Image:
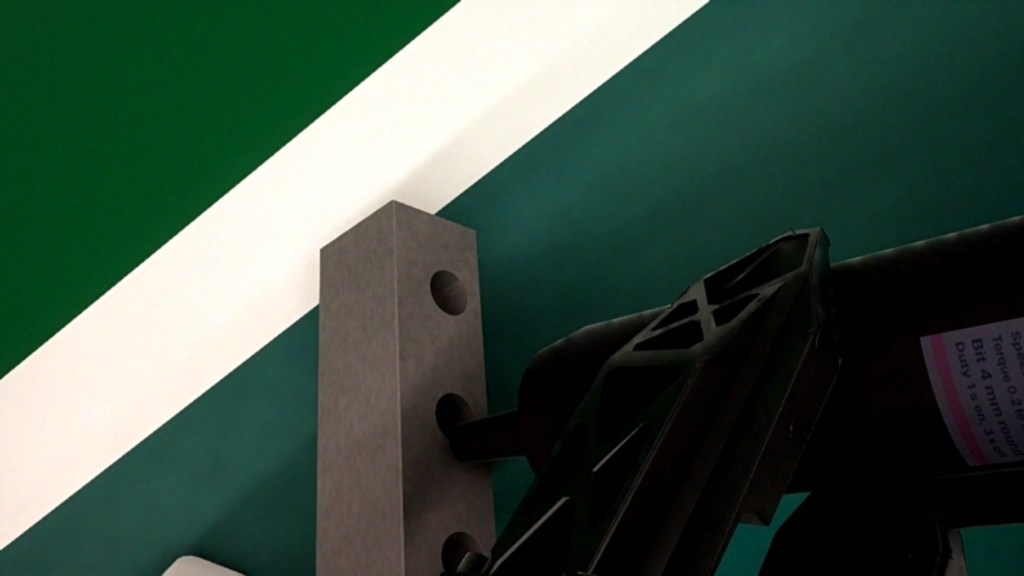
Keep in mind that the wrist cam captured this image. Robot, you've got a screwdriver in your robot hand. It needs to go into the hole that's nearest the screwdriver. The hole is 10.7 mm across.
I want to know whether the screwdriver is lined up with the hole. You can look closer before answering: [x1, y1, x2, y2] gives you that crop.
[390, 370, 580, 560]
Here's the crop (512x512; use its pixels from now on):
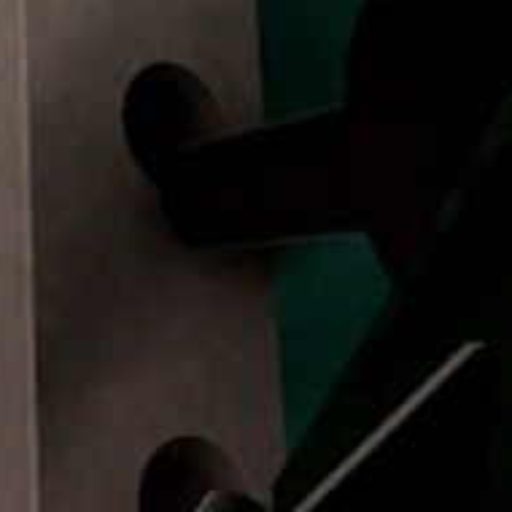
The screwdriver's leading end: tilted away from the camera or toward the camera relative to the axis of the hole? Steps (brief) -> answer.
If it were straight, the screwdriver would be seen about 44° from end-on
It's seen about 48° from end-on
Its rear end leans 48 - 44 = 4° away from the camera, so its leading end points toward the camera
Final answer: toward
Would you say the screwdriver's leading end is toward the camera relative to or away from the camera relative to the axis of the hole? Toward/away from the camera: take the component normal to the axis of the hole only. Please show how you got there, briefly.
Leading end at (196, 197), hole at (176, 129)
Gap along the axis ≈ 1.4 mm
Pushed straight in, it lands at (184, 201)
Its miss has a component of 18.4 px toward the camera
Scale that way ≈ 9.45 px/mm
Offset = 18.4 / 9.45 = 1.9 mm
Final answer: toward
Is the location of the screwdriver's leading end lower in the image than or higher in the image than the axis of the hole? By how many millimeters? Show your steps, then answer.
Leading end at (196, 197), hole at (176, 129)
Gap along the axis ≈ 1.4 mm
Pushed straight in, it lands at (184, 201)
Its miss has a component of 70.8 px down in the image
Scale that way ≈ 13.14 px/mm
Offset = 70.8 / 13.14 = 5.4 mm
Final answer: lower, 5.4 mm
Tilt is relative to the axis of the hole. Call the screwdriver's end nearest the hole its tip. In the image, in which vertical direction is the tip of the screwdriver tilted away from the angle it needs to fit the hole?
Up
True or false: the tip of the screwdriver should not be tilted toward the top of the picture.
True
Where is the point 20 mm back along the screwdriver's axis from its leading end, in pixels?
(402, 160)
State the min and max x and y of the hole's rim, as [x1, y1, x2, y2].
[122, 62, 228, 197]
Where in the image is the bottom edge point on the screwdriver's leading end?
(210, 249)
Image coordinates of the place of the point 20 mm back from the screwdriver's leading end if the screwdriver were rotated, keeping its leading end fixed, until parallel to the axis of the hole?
(380, 126)
